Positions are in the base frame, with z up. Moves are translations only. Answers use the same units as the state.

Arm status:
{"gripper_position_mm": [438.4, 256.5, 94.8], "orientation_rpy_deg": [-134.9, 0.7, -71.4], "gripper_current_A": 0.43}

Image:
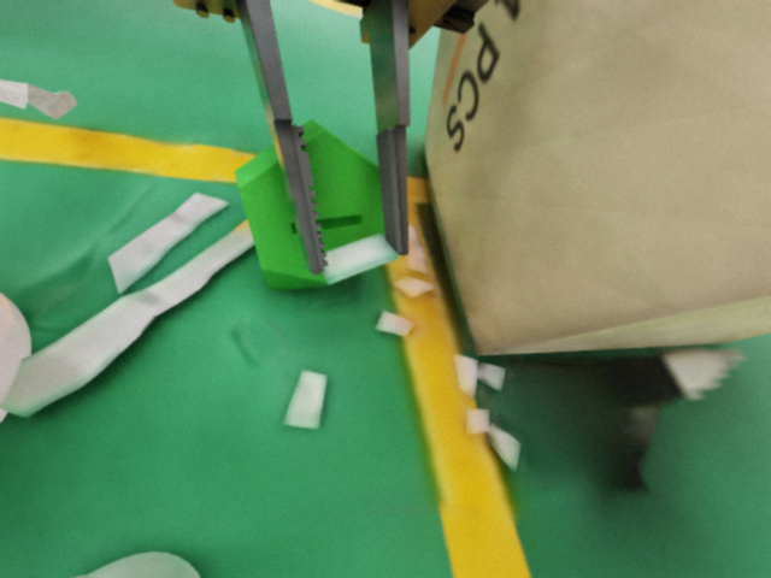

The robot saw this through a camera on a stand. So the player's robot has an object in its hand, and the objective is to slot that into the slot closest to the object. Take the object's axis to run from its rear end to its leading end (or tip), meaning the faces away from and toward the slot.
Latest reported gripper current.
0.43 A
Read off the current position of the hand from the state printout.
[438.4, 256.5, 94.8]
